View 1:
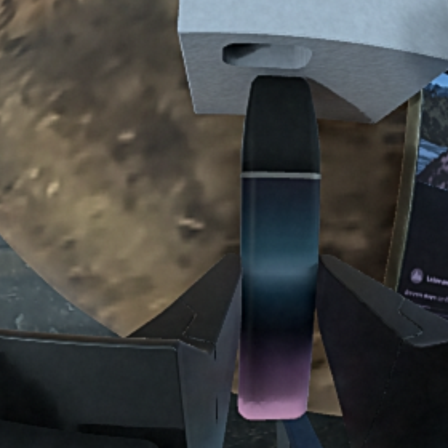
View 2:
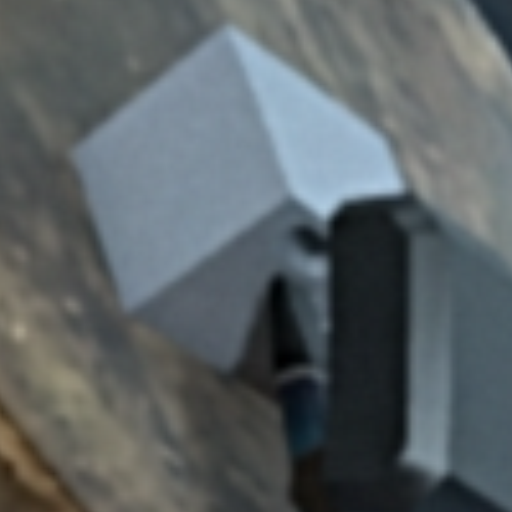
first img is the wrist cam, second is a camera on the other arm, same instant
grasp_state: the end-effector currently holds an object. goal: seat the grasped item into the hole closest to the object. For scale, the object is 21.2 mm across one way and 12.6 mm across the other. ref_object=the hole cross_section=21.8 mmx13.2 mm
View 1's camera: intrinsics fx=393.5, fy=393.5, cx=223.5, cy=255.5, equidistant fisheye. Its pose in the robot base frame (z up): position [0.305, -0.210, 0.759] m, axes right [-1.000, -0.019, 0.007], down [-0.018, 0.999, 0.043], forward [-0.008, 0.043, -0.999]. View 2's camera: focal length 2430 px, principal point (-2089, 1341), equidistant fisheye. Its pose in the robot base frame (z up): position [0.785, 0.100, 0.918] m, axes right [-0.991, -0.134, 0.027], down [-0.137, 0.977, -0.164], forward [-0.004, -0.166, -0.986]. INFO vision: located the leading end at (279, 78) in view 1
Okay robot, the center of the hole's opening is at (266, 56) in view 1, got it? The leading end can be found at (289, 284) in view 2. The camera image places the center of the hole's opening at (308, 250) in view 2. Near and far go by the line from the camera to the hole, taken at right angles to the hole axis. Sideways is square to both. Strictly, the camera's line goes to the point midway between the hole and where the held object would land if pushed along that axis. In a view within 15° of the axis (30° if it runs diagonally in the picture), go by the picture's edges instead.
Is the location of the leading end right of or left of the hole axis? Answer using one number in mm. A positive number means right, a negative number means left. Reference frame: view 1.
3.4

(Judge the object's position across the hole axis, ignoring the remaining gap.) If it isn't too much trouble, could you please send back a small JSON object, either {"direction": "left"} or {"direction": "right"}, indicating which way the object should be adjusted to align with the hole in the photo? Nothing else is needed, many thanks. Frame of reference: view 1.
{"direction": "left"}

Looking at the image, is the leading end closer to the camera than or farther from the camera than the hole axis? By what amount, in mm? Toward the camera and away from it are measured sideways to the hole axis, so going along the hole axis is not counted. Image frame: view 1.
farther, 12.0 mm

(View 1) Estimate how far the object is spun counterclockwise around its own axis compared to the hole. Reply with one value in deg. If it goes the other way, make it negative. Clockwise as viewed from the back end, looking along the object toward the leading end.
0

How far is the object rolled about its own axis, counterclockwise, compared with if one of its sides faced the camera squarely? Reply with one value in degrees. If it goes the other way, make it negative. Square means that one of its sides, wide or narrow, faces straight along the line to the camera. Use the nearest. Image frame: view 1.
-8

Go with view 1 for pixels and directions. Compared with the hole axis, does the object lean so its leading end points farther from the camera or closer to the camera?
closer

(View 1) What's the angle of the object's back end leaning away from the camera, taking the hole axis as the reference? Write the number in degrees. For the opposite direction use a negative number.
7

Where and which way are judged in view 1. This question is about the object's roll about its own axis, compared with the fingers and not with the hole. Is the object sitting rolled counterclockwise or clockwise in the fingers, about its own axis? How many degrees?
clockwise, 1°
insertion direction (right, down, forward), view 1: [0.02, -1.00, -0.04]
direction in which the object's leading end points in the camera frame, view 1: [0.00, -0.99, -0.17]
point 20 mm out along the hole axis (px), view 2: (333, 324)
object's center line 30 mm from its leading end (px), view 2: (313, 401)
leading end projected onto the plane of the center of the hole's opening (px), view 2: (288, 281)
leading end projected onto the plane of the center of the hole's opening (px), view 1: (279, 75)
